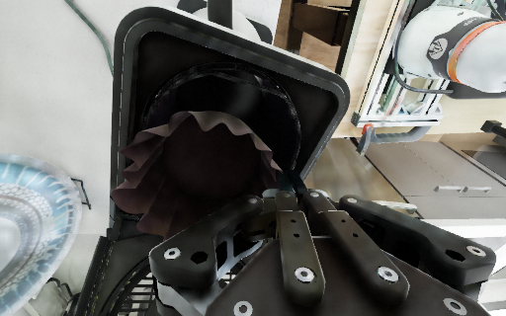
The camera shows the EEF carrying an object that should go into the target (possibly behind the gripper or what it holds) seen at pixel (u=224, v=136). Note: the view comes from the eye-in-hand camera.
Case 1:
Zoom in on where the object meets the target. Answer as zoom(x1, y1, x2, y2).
zoom(40, 0, 310, 270)
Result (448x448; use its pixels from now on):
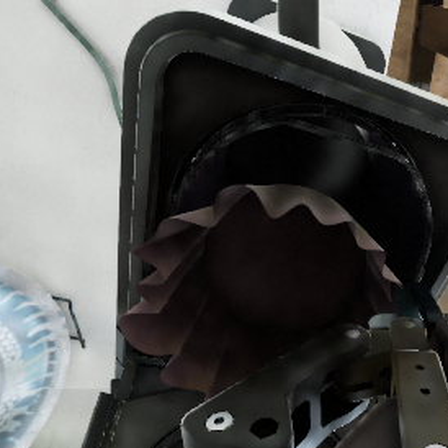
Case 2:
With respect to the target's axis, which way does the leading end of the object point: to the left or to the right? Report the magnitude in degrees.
Right, 2°
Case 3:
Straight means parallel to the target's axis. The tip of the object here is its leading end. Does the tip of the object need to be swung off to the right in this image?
No.
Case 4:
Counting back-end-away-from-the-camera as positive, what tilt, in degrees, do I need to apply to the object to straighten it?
13 degrees
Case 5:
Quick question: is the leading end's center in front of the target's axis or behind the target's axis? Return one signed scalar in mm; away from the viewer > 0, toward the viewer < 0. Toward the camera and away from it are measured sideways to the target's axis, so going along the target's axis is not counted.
17.0
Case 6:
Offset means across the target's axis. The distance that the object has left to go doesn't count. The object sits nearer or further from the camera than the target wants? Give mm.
Further, 17.0 mm.
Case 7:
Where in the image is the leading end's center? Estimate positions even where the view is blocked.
[286, 264]
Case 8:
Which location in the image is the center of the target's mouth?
[306, 227]
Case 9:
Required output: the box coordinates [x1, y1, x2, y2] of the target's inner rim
[179, 102, 422, 313]
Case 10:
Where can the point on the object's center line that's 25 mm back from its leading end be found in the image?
[284, 284]
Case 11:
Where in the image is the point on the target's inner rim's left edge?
[180, 231]
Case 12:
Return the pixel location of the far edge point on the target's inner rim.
[309, 314]
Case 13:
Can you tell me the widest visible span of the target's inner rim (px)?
244 px
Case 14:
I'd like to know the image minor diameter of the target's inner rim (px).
210 px
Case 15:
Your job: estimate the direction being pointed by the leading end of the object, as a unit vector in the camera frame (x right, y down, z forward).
[-0.11, -0.41, 0.91]
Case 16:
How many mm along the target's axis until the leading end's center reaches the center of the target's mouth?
11.4 mm
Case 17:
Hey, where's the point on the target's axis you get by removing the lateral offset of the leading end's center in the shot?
[307, 238]
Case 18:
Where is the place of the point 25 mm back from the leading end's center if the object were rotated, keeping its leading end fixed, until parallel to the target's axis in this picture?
[287, 293]
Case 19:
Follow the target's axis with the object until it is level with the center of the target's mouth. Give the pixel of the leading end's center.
[286, 252]
